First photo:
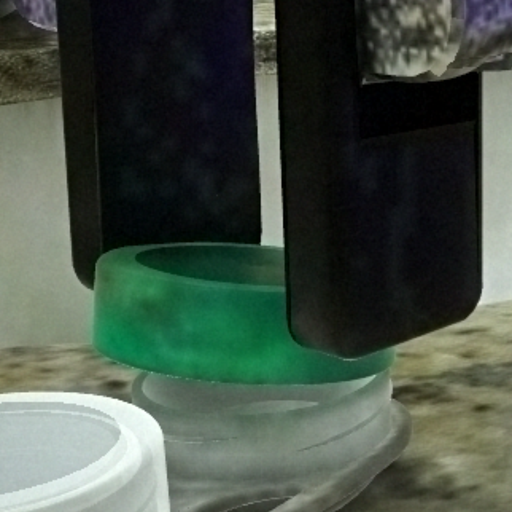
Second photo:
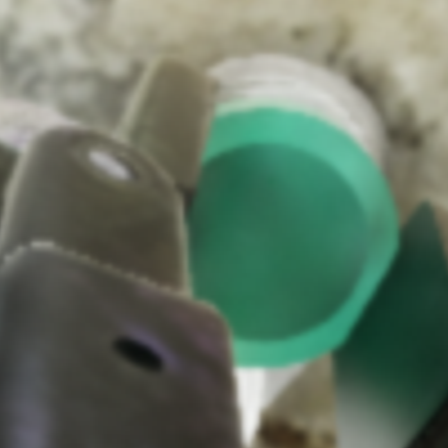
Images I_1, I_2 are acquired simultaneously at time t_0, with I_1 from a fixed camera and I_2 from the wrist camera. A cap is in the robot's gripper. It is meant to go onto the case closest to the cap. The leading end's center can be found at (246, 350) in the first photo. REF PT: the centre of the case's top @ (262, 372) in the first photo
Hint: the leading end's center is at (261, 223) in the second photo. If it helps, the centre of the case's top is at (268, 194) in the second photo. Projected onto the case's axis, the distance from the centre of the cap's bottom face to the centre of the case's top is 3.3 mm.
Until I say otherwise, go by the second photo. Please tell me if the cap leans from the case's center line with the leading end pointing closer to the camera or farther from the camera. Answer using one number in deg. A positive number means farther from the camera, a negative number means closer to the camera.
9
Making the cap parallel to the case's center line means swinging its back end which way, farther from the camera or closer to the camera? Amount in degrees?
Farther, 9°
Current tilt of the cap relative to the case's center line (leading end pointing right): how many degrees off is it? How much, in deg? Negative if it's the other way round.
-5
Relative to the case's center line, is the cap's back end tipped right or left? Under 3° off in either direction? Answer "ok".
Right
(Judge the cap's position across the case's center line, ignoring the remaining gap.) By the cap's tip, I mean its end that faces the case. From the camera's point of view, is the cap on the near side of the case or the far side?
The far side.
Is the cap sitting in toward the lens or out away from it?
out
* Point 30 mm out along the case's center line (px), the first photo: (240, 92)
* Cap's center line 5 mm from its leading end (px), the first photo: (250, 303)
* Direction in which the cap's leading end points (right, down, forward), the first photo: [-0.11, 0.98, 0.15]
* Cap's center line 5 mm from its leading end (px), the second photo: (263, 234)
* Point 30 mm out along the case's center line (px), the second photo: (252, 310)
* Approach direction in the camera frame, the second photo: [-0.01, -0.36, 0.93]
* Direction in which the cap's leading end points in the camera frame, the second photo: [-0.12, -0.23, 0.97]
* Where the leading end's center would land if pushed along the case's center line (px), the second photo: (263, 212)
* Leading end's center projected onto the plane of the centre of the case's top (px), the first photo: (249, 380)
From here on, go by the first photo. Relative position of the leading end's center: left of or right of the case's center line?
Left
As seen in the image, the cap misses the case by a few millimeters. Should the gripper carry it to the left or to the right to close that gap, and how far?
To the right, 1.4 mm
